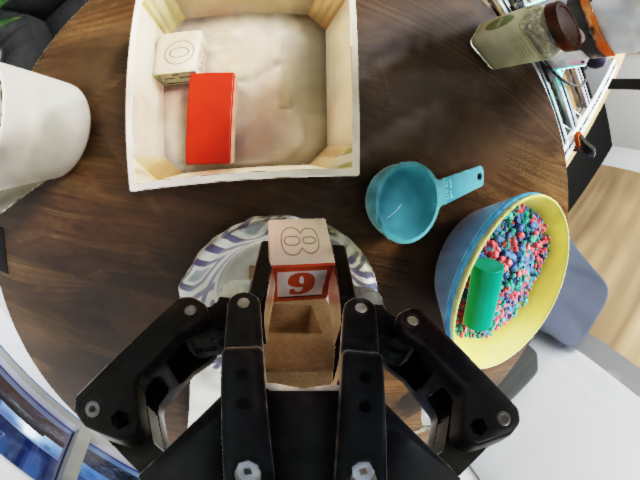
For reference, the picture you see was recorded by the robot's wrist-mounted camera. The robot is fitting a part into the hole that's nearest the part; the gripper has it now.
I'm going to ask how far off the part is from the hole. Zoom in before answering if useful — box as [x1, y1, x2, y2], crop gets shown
[220, 210, 380, 370]
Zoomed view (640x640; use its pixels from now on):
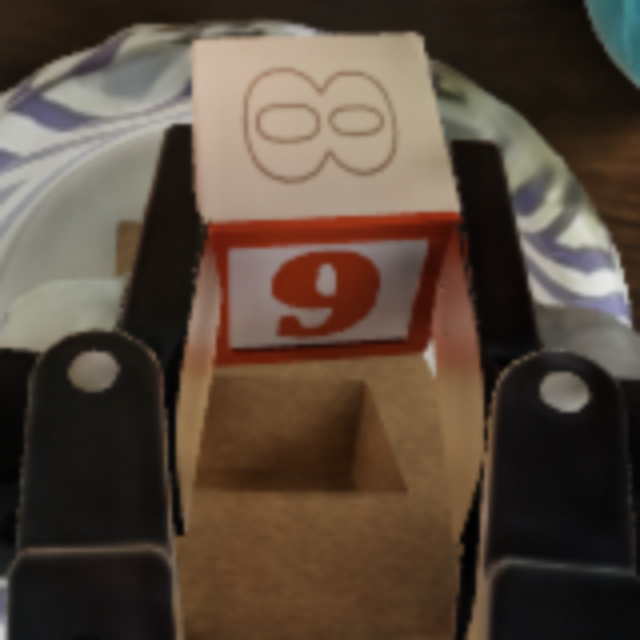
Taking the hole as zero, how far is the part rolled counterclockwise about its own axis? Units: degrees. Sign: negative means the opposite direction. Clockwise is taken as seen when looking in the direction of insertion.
1
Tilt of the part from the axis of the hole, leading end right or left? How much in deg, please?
right, 1°
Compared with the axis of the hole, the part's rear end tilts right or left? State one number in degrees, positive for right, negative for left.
-1
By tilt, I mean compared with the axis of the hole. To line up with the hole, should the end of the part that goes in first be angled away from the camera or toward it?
toward
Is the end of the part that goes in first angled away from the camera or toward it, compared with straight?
away
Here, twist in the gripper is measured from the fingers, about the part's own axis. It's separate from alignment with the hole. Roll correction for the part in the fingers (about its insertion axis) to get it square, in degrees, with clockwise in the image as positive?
8°
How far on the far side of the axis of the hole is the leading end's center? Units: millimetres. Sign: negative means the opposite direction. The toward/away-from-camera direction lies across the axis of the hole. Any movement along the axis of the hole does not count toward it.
0.2
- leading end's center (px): [305, 266]
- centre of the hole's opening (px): [285, 430]
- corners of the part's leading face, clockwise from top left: [194, 184], [395, 176], [429, 354], [204, 368]
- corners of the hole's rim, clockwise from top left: [176, 372], [366, 380], [410, 493], [185, 489]
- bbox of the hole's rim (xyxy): [176, 372, 410, 493]
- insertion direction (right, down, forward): [-0.16, 0.95, 0.26]
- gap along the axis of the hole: 25.8 mm
